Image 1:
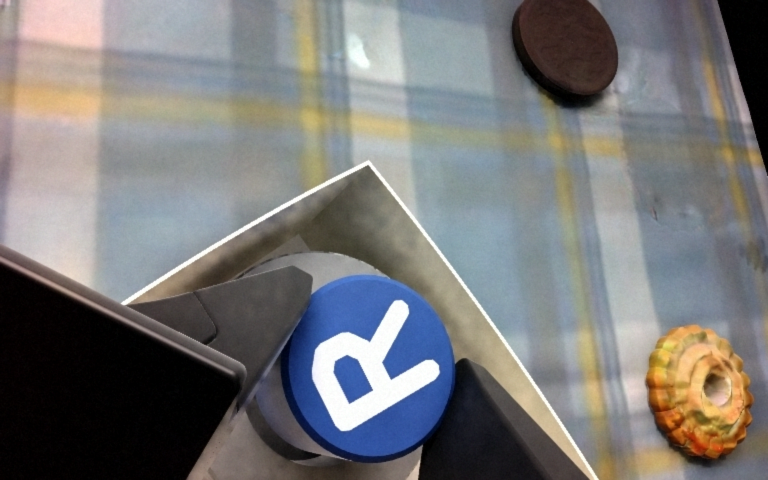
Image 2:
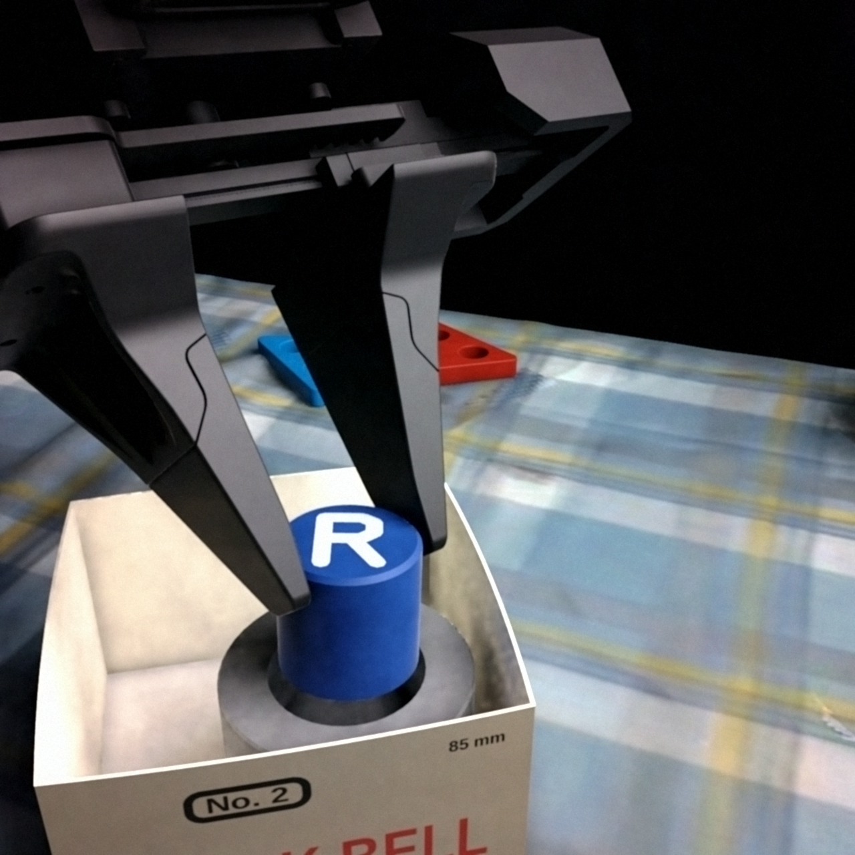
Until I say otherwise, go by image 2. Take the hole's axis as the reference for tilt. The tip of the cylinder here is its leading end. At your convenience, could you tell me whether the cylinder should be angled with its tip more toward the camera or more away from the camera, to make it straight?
Away
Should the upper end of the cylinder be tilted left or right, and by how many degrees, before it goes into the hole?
Left, 2 degrees
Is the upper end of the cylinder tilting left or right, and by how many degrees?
Right, 2 degrees
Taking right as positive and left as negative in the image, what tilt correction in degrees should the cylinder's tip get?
2°
